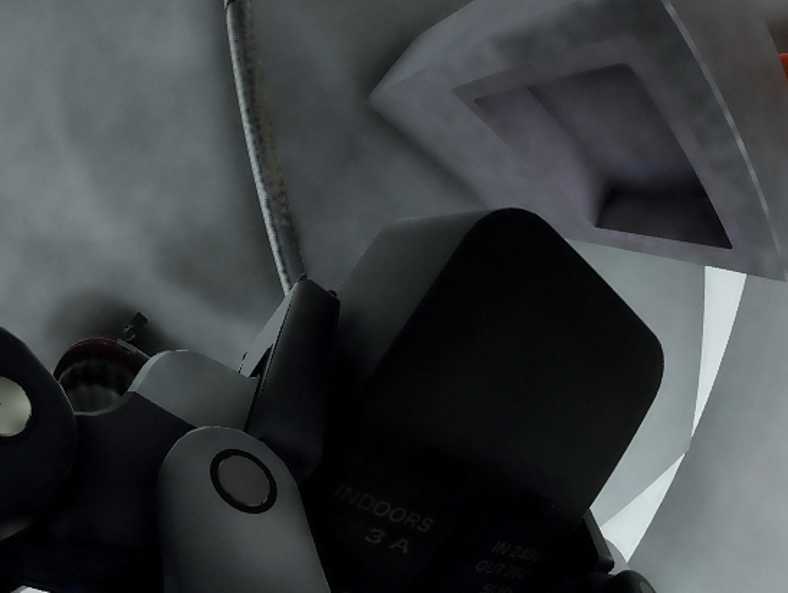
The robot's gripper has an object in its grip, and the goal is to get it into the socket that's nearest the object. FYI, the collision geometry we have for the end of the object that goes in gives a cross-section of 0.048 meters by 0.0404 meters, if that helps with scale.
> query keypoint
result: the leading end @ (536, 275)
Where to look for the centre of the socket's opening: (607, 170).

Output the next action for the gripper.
Tilt the object's tail end 5 degrees away from the viewer, pivoting on its leading end. Roll it 7 degrees clockwise, as seen from its tail end. Move the object 2.4 mm to the right. Then push it straight in.
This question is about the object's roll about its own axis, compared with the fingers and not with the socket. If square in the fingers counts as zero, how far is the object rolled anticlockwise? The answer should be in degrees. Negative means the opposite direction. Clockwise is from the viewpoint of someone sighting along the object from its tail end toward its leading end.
-1
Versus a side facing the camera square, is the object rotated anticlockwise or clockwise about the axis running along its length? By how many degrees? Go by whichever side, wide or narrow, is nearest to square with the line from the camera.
34 degrees clockwise
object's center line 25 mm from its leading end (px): (462, 391)
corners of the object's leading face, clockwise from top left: (416, 213), (532, 198), (670, 348), (537, 314)
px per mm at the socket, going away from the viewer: 2.3
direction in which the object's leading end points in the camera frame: [0.55, -0.80, 0.22]
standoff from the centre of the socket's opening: 26.6 mm
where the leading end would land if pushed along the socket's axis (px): (597, 164)
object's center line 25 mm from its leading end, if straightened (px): (465, 392)
